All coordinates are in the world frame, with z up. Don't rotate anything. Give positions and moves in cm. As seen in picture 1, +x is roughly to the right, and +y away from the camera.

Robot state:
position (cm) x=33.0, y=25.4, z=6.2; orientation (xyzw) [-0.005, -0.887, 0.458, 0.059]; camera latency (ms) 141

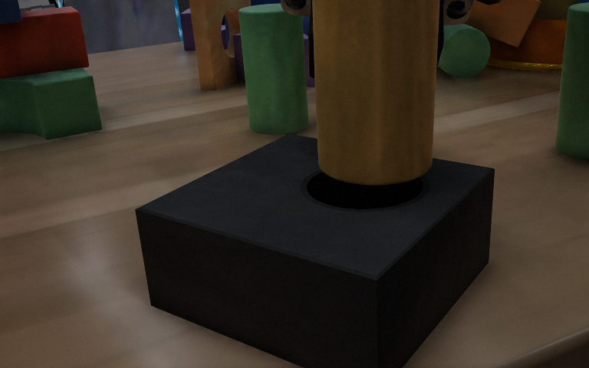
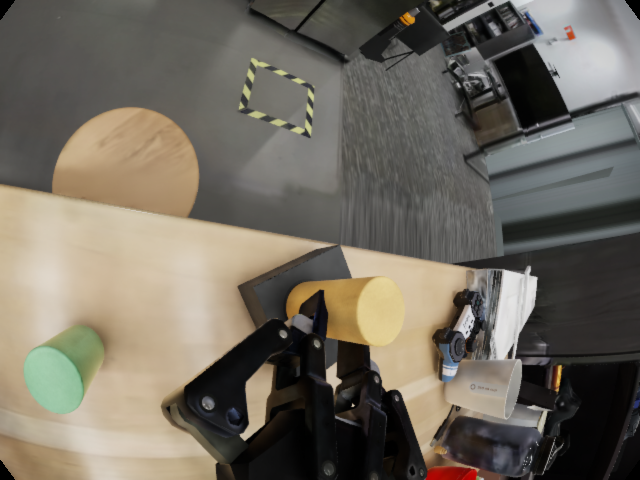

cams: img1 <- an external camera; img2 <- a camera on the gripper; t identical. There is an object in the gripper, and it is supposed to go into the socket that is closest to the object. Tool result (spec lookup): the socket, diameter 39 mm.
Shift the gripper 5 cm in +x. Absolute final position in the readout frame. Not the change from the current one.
x=38.0, y=25.4, z=6.2
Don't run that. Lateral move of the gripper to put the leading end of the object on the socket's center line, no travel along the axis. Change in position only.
x=-0.4, y=-0.2, z=0.0
